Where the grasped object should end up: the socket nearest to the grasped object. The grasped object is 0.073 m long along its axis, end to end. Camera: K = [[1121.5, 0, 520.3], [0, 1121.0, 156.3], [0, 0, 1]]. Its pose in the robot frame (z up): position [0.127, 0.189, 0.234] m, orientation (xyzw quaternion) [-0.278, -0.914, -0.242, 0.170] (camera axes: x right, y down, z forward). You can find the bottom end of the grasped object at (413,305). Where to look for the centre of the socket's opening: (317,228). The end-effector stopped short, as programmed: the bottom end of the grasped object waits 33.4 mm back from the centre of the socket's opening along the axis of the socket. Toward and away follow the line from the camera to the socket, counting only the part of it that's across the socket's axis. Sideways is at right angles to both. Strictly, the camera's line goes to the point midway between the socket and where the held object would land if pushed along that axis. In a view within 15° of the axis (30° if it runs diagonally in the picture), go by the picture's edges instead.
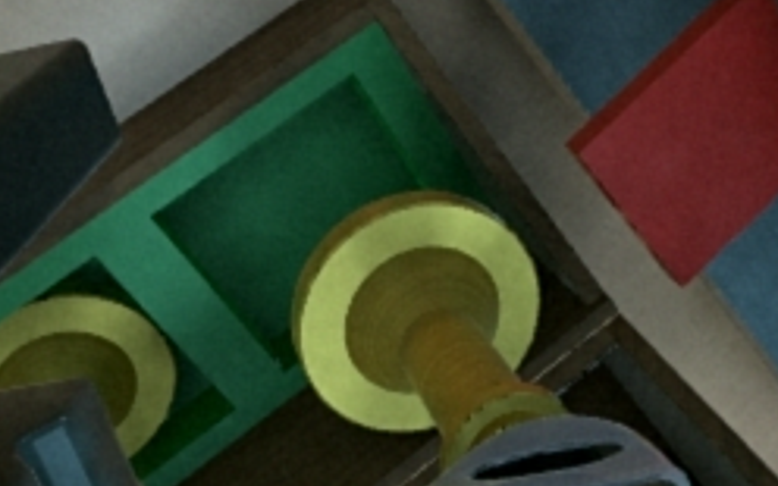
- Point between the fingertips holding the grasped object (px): (563,481)
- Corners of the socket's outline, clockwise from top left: (147,216), (353,70), (464,238), (284,374)
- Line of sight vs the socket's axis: 29.8°
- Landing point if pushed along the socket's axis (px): (348,223)
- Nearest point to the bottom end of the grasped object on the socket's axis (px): (378,311)
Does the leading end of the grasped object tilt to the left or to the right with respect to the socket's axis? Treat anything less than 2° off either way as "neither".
Right
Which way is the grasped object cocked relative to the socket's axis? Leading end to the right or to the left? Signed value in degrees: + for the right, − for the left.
2.7
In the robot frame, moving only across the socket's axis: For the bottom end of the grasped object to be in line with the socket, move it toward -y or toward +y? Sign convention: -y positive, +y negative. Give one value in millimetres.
3.2
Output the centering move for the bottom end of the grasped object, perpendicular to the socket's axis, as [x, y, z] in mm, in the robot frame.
[5.0, -3.2, 0.0]
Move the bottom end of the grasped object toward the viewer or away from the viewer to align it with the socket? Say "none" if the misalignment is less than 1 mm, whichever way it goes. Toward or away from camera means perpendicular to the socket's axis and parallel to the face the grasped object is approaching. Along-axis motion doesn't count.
Toward
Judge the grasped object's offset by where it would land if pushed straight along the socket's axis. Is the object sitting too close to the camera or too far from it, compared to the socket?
Too far
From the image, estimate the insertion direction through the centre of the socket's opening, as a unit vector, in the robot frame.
[0.00, 0.00, -1.00]
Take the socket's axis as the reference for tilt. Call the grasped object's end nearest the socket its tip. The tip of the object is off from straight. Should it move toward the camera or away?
toward
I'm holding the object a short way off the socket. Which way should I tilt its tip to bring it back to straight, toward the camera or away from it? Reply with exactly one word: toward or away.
toward
